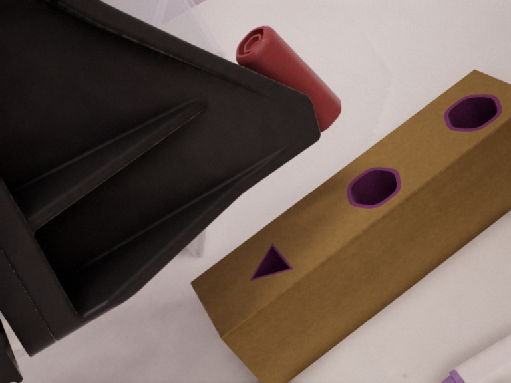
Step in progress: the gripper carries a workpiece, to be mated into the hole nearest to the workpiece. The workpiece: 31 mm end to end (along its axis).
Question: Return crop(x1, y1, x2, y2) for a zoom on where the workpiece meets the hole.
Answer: crop(170, 0, 470, 300)
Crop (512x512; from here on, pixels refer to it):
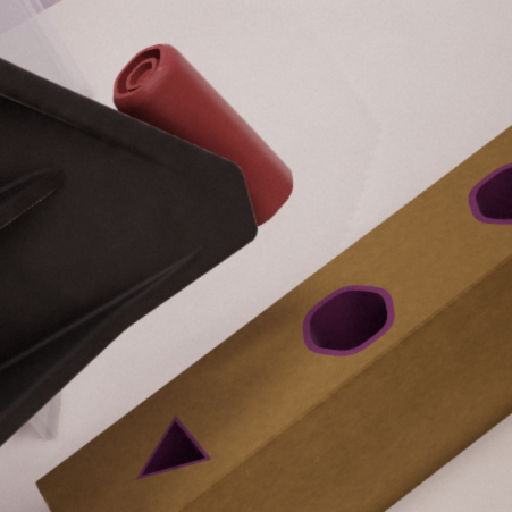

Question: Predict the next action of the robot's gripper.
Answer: Tilt the workpiece's rear end 14 deg to the right, pivoting on its bottom. Move the workpiece 3.7 mm to the right and 2.2 mm nearer to the camera. Then guide it straight in.
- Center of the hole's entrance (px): [347, 319]
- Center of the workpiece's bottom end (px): [262, 198]
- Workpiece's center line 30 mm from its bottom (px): [141, 73]
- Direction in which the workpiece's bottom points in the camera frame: [0.64, 0.53, 0.56]

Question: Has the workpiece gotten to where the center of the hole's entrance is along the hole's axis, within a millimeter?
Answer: No
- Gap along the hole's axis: 29.2 mm
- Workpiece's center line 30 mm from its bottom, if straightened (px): [182, 42]
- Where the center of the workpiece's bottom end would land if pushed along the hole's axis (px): [324, 321]
